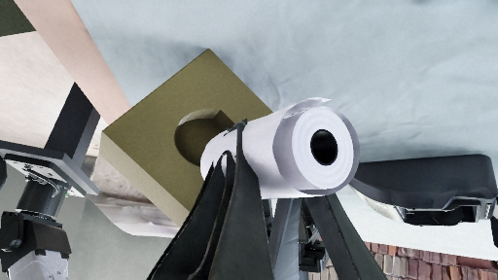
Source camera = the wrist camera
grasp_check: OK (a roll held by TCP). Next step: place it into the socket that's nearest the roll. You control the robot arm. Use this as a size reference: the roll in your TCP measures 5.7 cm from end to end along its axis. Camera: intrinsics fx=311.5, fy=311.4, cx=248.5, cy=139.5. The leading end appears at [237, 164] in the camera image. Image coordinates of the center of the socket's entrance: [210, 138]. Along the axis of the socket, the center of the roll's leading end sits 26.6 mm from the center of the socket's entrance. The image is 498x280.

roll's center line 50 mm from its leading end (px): [306, 149]
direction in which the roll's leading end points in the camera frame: [-0.50, 0.17, 0.85]
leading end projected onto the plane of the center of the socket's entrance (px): [217, 176]
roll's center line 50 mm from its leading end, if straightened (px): [297, 126]
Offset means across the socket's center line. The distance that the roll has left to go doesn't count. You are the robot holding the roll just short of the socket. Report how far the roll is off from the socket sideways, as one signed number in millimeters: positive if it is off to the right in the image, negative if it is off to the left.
+5.5 mm
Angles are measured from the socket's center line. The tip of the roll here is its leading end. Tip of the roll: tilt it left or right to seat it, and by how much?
Right by 4°
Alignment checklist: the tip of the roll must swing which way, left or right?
right
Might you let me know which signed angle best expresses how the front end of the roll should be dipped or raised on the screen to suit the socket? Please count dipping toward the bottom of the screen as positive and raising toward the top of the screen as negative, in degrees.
+9°
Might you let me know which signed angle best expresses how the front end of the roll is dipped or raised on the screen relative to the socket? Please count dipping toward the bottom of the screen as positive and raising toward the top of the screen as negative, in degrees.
-9°
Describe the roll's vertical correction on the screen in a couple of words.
Move it up
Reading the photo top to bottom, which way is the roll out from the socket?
Toward the bottom
